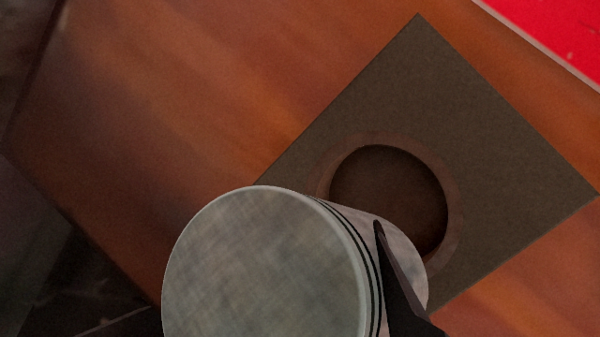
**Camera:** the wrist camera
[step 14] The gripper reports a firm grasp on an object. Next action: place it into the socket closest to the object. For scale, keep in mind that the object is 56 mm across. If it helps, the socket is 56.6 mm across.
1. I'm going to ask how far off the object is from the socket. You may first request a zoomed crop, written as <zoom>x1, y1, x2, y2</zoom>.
<zoom>150, 17, 470, 337</zoom>
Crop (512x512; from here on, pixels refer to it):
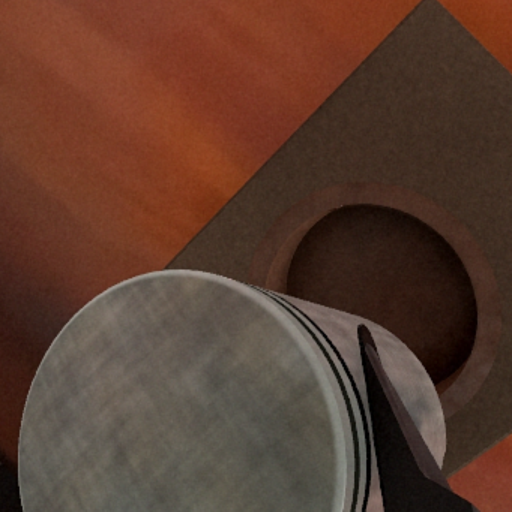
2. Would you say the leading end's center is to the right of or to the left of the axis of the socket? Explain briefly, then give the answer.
Leading end at (321, 433), socket at (364, 311)
Gap along the axis ≈ 32.1 mm
Pushed straight in, it lands at (357, 390)
Its miss has a component of 5.1 px to the left
Scale that way ≈ 3.74 px/mm
Offset = 5.1 / 3.74 = 1.4 mm
So: Left
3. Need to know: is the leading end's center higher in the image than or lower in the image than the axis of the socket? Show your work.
Leading end at (321, 433), socket at (364, 311)
Gap along the axis ≈ 32.1 mm
Pushed straight in, it lands at (357, 390)
Its miss has a component of 79.1 px toward the bottom of the picture
Scale that way ≈ 3.67 px/mm
Offset = 79.1 / 3.67 = 21.6 mm
So: Lower
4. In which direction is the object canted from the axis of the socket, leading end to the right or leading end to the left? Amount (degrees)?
Right, 3 deg
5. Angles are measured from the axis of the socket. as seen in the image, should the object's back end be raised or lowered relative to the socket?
it should be lowered.
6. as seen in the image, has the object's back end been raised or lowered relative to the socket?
it's been raised.
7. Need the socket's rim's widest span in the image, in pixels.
220 px
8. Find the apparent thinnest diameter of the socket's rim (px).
204 px
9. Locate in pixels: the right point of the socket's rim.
(477, 322)
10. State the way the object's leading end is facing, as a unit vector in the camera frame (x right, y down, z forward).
[0.43, 0.17, 0.89]
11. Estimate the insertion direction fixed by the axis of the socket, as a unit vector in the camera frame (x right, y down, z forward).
[0.40, -0.13, 0.91]
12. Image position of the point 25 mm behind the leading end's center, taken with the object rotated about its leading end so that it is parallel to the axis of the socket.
(282, 477)
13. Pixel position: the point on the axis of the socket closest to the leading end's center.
(328, 341)
